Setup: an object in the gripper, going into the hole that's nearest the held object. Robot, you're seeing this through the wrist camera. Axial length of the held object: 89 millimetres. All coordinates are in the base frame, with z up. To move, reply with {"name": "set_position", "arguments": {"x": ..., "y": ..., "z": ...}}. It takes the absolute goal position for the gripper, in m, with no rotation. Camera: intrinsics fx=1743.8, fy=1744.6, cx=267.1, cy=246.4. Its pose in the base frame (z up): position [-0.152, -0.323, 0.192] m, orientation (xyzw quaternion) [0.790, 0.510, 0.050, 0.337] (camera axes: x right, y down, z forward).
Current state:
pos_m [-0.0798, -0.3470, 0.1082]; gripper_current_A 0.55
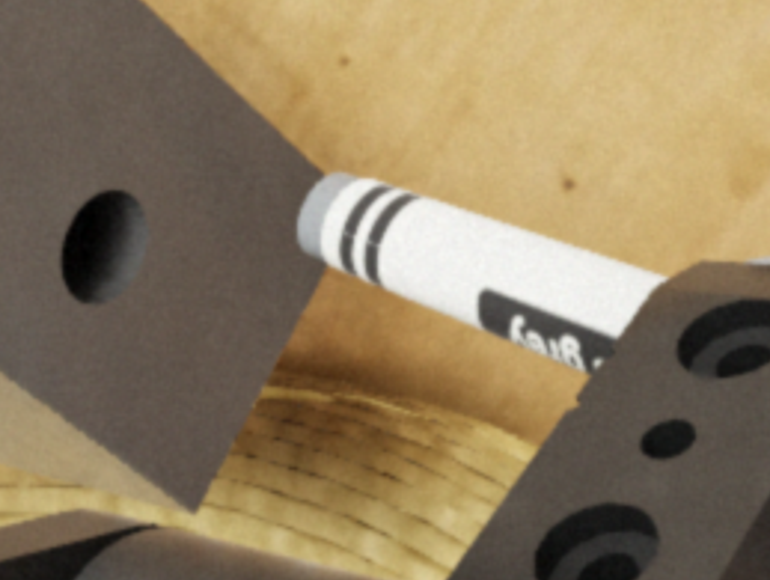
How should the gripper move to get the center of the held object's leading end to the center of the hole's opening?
{"name": "set_position", "arguments": {"x": -0.0800, "y": -0.3746, "z": 0.1021}}
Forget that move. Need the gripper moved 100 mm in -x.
{"name": "set_position", "arguments": {"x": -0.1798, "y": -0.3470, "z": 0.1082}}
